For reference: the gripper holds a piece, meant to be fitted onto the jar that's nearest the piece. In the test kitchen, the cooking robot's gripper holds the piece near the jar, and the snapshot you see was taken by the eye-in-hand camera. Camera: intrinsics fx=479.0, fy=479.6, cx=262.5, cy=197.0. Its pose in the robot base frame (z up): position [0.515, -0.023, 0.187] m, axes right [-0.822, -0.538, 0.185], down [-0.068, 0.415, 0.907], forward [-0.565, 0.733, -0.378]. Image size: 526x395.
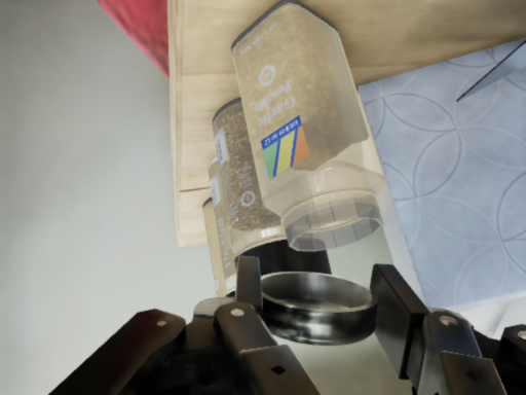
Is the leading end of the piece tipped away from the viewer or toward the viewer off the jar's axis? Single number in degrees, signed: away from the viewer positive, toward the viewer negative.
-28
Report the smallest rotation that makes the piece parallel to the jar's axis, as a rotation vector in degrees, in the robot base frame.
[33, 4, 0]
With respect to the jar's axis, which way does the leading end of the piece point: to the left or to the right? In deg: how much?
19° right
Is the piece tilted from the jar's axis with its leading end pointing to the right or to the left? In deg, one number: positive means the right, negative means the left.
19
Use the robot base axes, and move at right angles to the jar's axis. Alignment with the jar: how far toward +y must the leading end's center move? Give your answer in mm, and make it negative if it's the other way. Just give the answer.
5.3
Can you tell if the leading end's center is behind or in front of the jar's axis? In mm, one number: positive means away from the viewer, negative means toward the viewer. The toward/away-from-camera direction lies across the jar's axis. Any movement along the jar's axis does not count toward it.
-18.9
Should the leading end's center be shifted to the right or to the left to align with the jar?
Right
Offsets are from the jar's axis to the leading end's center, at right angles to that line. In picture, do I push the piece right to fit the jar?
Yes
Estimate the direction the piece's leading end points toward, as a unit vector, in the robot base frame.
[0.07, -0.54, -0.84]
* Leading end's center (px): (314, 289)
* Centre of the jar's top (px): (335, 235)
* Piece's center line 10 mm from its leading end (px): (312, 316)
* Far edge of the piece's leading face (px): (322, 273)
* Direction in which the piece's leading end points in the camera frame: [0.08, -0.99, -0.12]
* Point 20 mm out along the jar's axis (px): (348, 284)
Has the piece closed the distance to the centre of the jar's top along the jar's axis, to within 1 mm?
No
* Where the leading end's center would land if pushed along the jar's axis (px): (301, 229)
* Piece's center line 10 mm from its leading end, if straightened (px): (321, 317)
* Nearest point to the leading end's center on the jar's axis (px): (349, 290)
